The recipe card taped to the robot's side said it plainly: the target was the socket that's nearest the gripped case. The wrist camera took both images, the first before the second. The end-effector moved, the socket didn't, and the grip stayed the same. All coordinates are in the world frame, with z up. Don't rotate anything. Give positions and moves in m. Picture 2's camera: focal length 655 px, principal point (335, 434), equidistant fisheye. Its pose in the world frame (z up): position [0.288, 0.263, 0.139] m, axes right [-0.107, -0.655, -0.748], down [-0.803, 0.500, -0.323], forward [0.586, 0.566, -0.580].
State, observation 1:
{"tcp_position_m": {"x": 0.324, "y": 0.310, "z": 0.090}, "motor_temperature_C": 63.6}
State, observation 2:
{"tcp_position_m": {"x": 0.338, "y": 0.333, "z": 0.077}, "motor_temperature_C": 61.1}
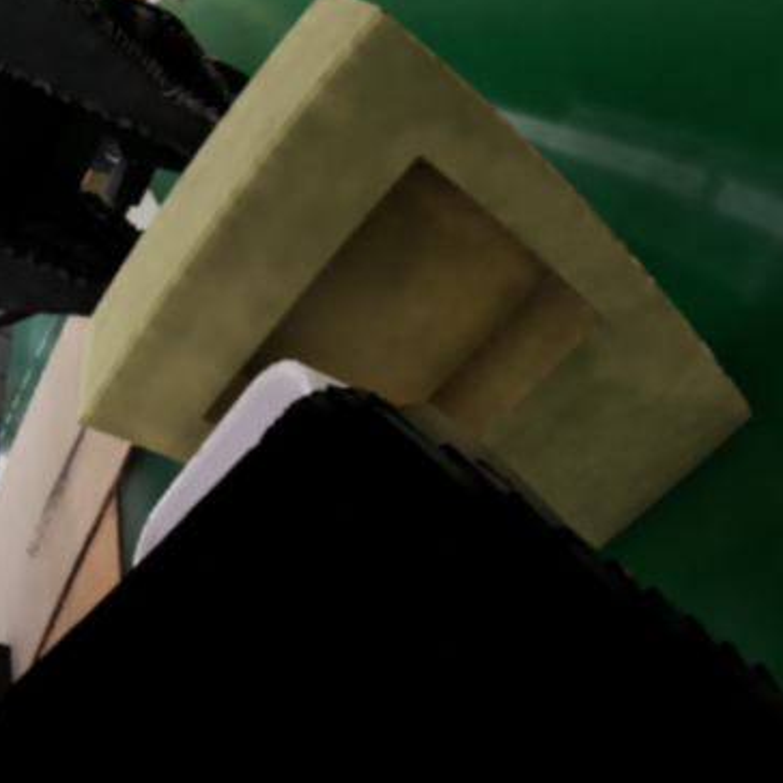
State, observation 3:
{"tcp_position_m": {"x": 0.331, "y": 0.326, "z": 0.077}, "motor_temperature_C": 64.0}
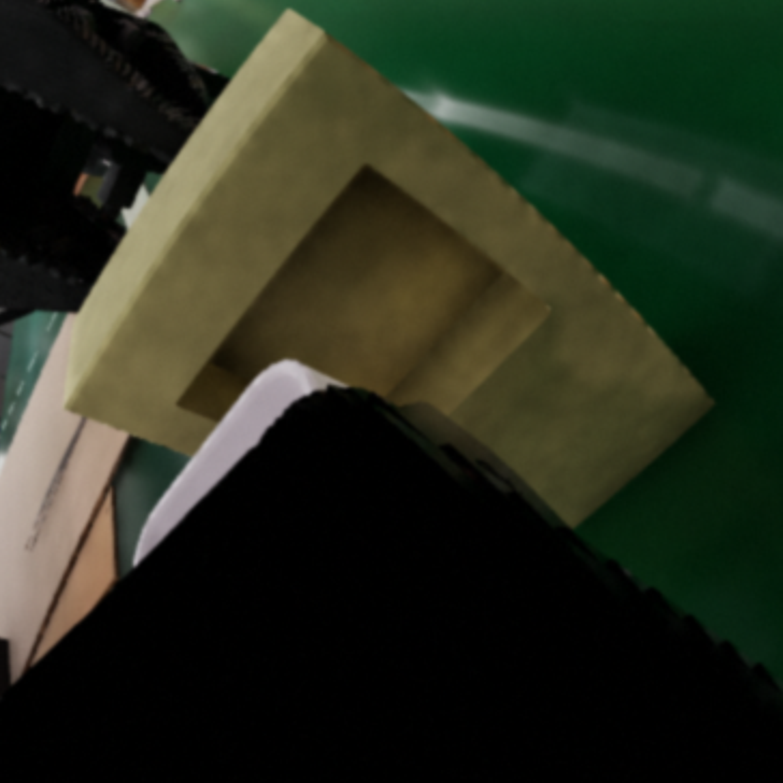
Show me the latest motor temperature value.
64.0 C
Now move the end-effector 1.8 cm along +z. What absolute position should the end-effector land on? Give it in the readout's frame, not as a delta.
{"x": 0.331, "y": 0.326, "z": 0.095}
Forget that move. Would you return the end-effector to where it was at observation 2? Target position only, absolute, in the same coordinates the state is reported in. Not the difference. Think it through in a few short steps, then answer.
Now at {"x": 0.331, "y": 0.326, "z": 0.077}
Move by {"x": 0.007, "y": 0.007, "z": 0.000}
x: 0.331 + 0.007 = 0.338
y: 0.326 + 0.007 = 0.333
z: 0.077 + 0.000 = 0.077
So: {"x": 0.338, "y": 0.333, "z": 0.077}
